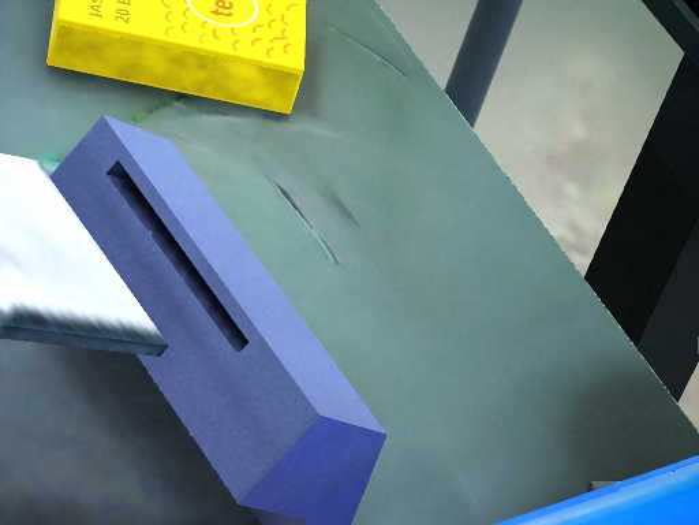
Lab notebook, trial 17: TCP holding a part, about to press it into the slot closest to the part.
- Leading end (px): (96, 257)

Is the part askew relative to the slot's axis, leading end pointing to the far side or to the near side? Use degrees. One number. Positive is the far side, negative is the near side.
-2

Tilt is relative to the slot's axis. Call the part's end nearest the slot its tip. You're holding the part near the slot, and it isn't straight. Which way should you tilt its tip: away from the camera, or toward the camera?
away
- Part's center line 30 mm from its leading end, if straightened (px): (29, 234)

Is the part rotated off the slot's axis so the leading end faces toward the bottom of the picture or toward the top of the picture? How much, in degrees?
Up, 7°
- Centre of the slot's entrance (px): (175, 255)
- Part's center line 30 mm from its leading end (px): (22, 245)
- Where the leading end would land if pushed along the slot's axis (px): (138, 270)
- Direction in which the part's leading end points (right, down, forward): [0.61, 0.11, 0.78]
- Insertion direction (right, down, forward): [0.55, 0.21, 0.81]

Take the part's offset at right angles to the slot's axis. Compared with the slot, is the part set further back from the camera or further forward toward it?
Further back
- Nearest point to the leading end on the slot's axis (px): (133, 241)
